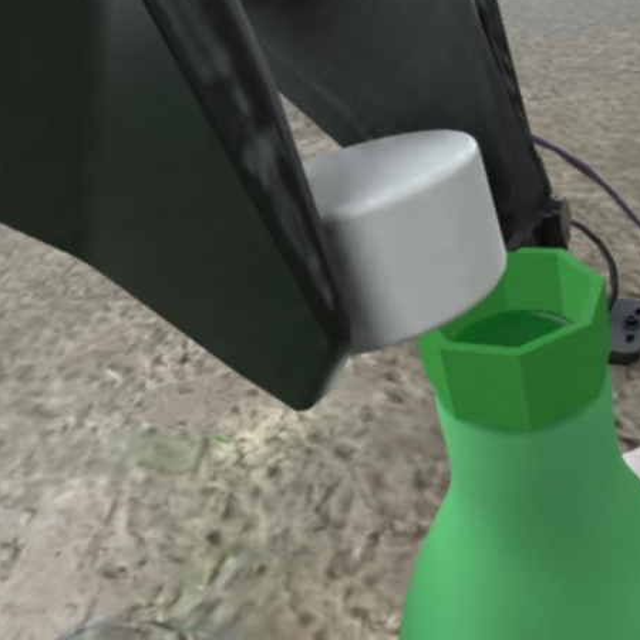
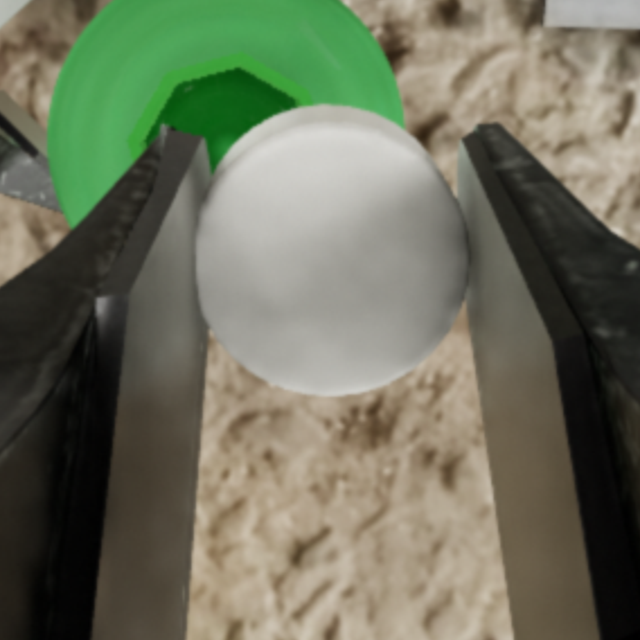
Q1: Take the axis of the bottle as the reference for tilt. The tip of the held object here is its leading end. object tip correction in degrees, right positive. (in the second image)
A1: -3

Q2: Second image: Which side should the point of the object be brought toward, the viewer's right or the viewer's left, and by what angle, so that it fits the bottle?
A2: The viewer's left, 3°

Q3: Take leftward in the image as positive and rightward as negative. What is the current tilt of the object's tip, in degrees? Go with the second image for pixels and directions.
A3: -3°

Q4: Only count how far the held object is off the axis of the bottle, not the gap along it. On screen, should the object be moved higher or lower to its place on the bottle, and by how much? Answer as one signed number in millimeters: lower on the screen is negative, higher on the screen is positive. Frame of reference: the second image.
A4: +9 mm

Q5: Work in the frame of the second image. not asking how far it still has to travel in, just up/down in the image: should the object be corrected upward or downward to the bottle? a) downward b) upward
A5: b

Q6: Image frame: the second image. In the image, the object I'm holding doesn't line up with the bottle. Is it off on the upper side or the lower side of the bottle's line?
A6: lower

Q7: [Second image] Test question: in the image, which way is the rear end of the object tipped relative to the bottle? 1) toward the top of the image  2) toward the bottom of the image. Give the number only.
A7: 2

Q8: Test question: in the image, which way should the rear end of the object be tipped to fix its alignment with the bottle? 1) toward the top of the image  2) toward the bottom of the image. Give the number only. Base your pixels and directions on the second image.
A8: 1

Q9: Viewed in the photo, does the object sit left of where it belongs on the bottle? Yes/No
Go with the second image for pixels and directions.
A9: No

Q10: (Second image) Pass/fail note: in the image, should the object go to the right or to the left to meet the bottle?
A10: To the left
